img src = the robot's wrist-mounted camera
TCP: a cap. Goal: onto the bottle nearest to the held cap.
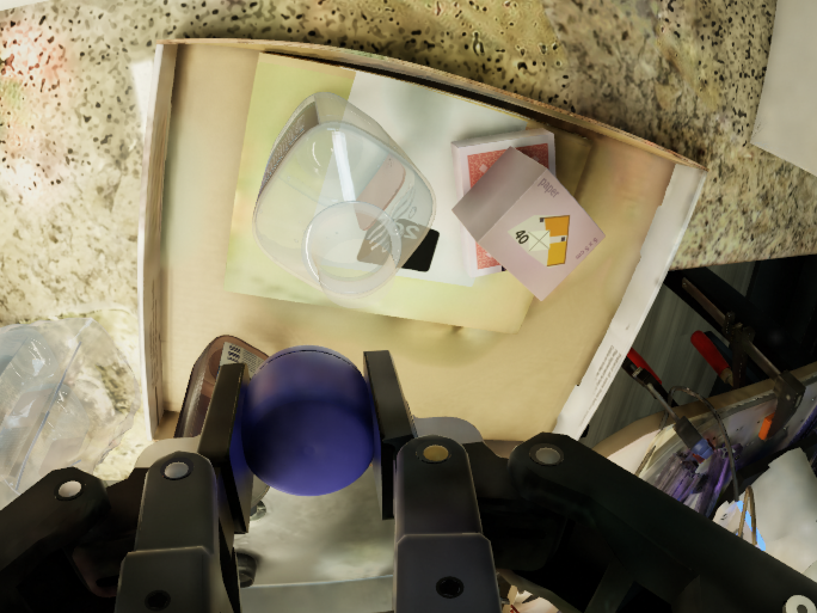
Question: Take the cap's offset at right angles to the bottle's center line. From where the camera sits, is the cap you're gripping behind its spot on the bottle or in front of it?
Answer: Behind
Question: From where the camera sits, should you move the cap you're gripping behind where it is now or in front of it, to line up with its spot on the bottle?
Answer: In front
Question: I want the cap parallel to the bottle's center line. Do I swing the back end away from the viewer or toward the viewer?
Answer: away
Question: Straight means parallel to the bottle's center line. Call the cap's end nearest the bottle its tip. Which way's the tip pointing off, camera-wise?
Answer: Away from the camera.
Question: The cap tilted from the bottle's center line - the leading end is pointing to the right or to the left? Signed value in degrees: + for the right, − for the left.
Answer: -1
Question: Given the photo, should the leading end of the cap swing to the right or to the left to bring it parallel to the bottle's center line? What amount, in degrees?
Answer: 1° right
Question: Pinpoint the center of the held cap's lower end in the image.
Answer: (307, 396)
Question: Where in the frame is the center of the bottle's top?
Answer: (357, 275)
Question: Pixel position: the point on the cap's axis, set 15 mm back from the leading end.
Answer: (308, 431)
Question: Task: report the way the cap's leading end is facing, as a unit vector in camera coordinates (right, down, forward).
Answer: [-0.06, -0.35, 0.94]
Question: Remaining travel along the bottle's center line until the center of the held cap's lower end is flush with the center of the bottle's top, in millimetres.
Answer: 37 mm
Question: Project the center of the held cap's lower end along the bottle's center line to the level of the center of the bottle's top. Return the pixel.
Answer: (306, 316)
